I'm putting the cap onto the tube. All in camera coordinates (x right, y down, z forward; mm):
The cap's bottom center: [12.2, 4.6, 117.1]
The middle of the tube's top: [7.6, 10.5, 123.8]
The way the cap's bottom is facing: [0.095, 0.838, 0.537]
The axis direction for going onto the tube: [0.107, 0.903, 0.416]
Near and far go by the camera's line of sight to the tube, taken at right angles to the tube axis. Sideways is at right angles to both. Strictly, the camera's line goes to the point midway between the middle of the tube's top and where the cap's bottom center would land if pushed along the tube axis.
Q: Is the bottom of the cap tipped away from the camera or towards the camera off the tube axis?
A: away
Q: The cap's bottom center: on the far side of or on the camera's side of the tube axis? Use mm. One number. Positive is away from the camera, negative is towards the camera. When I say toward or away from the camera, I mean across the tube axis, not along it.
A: -3.5
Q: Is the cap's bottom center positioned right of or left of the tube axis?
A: right
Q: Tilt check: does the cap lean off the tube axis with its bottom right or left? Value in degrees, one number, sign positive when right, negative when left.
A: -0.9
